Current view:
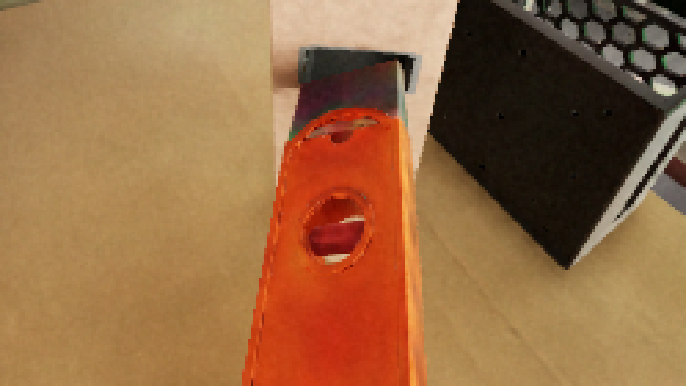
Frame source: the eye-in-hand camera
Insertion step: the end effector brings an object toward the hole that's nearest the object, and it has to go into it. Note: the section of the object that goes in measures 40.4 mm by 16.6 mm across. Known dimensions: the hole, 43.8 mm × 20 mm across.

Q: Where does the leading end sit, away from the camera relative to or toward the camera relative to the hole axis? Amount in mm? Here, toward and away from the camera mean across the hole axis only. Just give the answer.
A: Toward, 1.8 mm
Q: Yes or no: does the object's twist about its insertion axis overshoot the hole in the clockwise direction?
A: No
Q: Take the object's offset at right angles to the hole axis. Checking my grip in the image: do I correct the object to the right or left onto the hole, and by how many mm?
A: Right, 2.3 mm
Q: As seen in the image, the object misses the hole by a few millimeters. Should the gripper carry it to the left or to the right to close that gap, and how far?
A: To the right, 2.3 mm
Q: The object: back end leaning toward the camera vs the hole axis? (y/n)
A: No
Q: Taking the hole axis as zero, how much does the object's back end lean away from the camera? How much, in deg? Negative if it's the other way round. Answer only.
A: 5
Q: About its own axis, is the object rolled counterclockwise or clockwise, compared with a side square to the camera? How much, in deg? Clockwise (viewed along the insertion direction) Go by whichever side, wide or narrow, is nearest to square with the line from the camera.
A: Counterclockwise, 23°
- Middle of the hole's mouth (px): (357, 69)
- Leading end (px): (351, 75)
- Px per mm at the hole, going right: 2.5
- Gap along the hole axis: 5.5 mm
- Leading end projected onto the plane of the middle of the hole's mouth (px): (352, 66)
